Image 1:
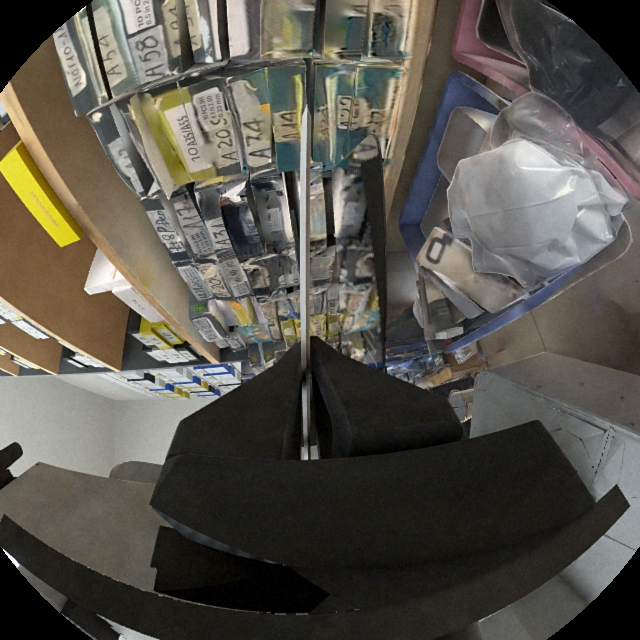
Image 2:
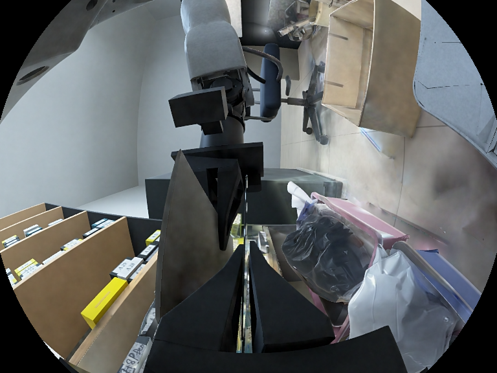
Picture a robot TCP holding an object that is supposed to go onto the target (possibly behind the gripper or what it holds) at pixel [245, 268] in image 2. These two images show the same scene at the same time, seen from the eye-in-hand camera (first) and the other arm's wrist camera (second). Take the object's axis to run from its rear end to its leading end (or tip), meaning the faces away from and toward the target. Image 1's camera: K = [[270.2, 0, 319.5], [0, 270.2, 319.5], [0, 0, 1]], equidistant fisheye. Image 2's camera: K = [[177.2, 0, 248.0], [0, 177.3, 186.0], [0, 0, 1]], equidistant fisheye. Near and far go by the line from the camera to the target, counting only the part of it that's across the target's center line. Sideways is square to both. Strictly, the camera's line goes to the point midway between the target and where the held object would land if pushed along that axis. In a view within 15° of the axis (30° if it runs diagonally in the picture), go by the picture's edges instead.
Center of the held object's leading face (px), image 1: (307, 360)
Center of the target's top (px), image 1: (355, 342)
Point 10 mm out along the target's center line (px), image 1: (336, 344)
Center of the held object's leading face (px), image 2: (217, 257)
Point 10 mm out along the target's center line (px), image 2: (234, 268)
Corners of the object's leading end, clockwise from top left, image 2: (182, 149), (233, 238), (234, 297), (160, 321)
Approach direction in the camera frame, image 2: [1.00, 0.02, 0.00]
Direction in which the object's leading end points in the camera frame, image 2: [1.00, -0.08, -0.05]
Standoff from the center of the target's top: 25.7 mm
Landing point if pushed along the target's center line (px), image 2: (245, 258)
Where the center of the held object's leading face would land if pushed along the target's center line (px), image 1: (360, 353)

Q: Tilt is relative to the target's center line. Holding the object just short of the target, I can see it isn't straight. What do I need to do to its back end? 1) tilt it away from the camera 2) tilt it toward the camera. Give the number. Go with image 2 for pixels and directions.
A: 2

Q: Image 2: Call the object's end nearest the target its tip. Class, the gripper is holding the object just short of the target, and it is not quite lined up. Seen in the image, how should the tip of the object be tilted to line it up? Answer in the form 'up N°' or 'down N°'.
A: down 4°

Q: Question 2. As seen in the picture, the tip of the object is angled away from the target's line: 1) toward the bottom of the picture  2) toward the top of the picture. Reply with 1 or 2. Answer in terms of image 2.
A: 2

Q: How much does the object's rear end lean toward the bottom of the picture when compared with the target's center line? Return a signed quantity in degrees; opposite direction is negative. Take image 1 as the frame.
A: -6
